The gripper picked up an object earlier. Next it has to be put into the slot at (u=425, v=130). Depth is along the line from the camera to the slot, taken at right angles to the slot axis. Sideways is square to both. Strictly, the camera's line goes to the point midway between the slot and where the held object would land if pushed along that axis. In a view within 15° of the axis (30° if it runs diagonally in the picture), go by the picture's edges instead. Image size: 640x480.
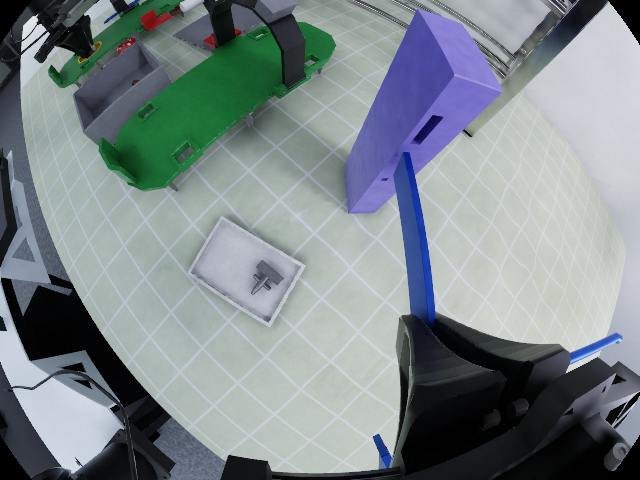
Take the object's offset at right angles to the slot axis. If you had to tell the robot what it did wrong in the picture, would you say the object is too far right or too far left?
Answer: I'd say it's too far left.

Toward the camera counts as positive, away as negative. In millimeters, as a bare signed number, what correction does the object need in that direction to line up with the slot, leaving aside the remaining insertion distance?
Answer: 24

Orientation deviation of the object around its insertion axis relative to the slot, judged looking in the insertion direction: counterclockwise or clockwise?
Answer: counterclockwise

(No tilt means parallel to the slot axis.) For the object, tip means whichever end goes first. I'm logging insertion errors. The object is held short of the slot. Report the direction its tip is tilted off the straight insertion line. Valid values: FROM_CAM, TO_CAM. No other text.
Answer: FROM_CAM

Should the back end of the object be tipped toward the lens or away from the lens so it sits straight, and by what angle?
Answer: Away from the lens, 7.4°

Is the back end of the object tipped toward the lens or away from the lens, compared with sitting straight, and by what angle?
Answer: Toward the lens, 7.4°
